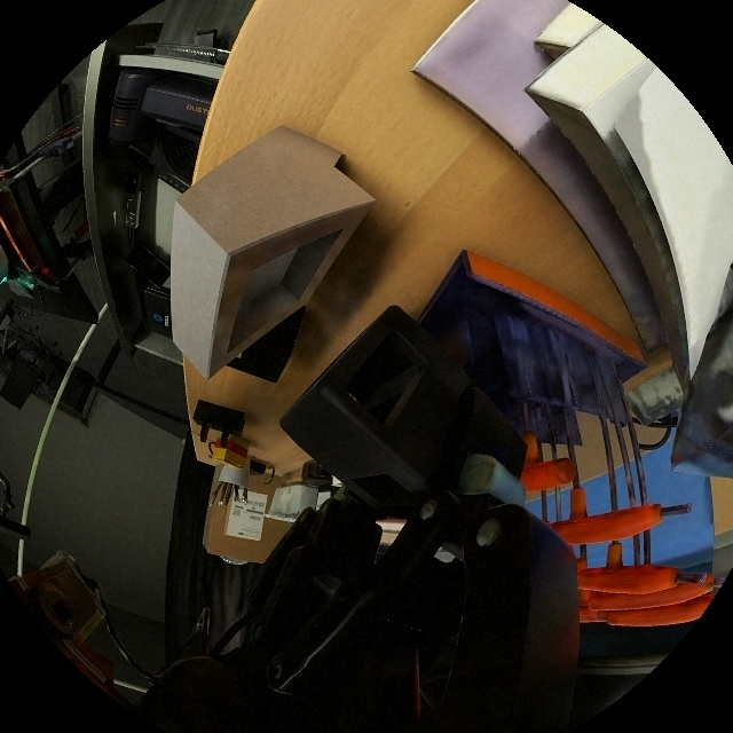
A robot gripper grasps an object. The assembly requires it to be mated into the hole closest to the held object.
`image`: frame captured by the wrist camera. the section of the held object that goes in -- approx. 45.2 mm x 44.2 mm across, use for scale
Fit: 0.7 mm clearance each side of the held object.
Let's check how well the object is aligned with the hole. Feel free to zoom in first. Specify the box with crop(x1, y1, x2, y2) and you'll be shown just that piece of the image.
crop(50, 110, 470, 530)
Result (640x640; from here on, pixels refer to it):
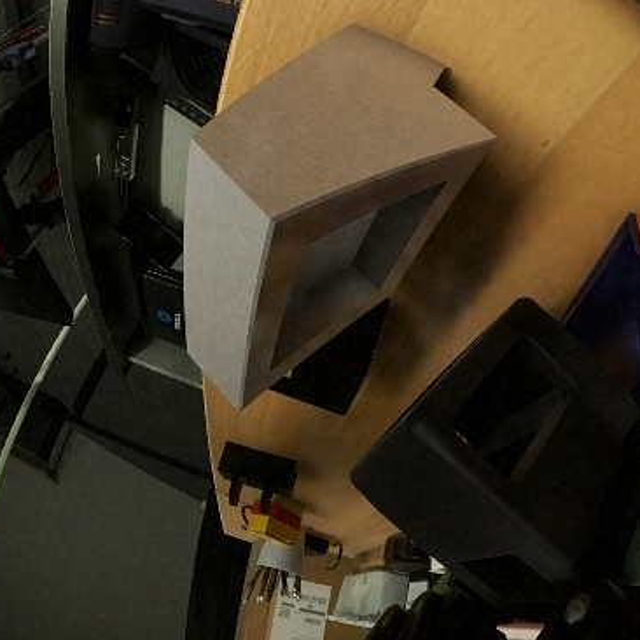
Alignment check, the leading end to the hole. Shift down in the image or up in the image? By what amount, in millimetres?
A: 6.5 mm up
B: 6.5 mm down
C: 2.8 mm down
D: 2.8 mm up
A
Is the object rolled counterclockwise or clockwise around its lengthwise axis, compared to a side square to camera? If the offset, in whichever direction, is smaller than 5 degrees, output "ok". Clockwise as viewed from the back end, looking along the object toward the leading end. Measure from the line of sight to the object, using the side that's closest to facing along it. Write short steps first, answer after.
Across its leading end, its midline runs from (367, 453) to (476, 337)
Square to the camera, that would run from (362, 457) to (494, 320)
So it's rolled about 34° clockwise
Answer: clockwise
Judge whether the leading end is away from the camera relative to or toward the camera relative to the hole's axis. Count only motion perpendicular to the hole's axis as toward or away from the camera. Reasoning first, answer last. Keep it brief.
Leading end at (428, 388), hole at (352, 275)
Gap along the axis ≈ 32.0 mm
Pushed straight in, it lands at (330, 292)
Its miss has a component of 3.9 px toward the camera
Scale that way ≈ 1.24 px/mm
Offset = 3.9 / 1.24 = 3.1 mm
Answer: toward
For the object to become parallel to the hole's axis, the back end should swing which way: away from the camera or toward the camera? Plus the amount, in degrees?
toward, 1 degree
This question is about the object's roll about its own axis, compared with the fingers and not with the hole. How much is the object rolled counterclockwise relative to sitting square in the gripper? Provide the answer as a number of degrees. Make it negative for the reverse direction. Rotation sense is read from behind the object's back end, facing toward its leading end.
1
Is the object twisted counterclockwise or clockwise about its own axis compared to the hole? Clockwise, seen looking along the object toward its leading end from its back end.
counterclockwise
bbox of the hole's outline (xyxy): [268, 179, 448, 372]
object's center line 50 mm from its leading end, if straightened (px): (577, 528)
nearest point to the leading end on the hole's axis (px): (448, 367)
